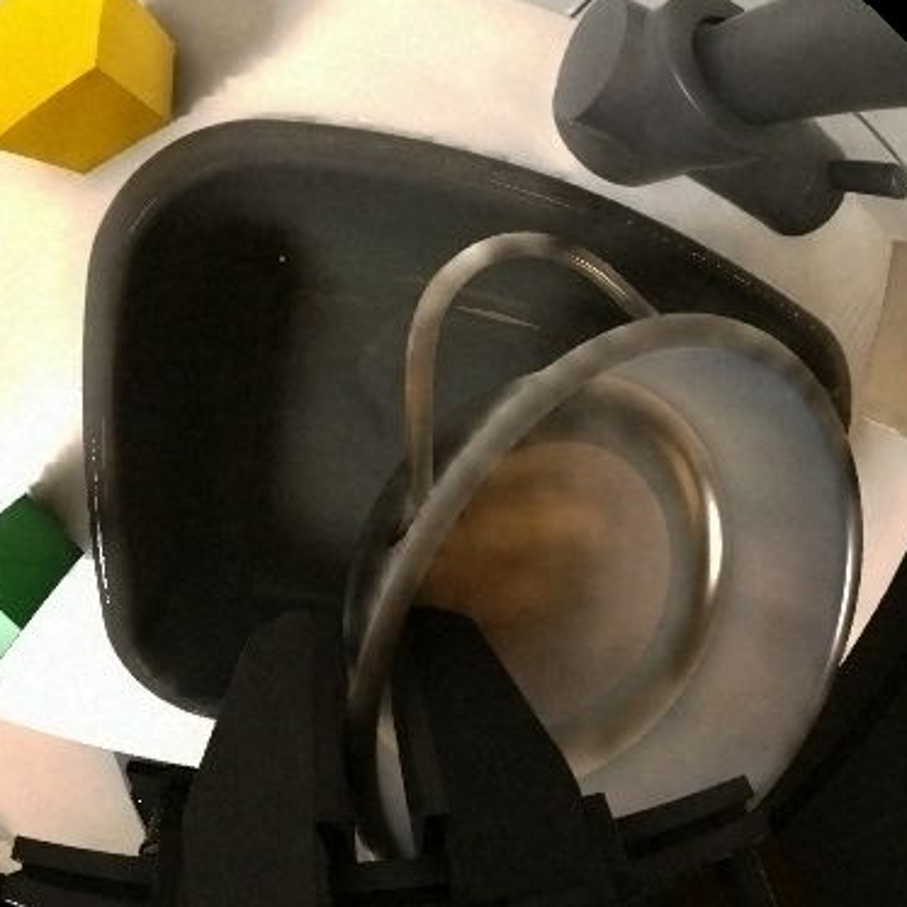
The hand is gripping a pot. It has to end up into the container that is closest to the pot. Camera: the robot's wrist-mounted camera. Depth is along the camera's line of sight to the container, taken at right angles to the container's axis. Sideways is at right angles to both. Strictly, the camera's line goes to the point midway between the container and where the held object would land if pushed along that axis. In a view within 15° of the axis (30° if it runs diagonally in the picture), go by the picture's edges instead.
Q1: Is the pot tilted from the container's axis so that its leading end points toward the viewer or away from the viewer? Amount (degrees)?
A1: 8° away
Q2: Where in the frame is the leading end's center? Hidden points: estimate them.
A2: (557, 596)
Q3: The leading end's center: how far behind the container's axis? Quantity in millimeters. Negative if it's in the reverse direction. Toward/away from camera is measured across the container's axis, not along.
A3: +12
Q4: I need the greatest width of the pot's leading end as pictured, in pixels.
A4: 363
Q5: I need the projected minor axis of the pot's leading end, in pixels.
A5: 296
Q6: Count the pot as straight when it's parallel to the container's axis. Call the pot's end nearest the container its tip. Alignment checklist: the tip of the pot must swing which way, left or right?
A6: right
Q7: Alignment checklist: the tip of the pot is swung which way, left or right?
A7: left
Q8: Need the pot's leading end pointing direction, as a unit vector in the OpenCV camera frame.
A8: [-0.22, -0.22, 0.95]
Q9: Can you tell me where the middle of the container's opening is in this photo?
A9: (521, 534)
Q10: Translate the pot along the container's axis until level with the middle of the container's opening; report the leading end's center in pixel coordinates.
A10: (539, 565)
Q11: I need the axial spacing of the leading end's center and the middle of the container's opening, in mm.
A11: 16
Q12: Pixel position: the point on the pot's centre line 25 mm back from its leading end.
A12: (615, 634)
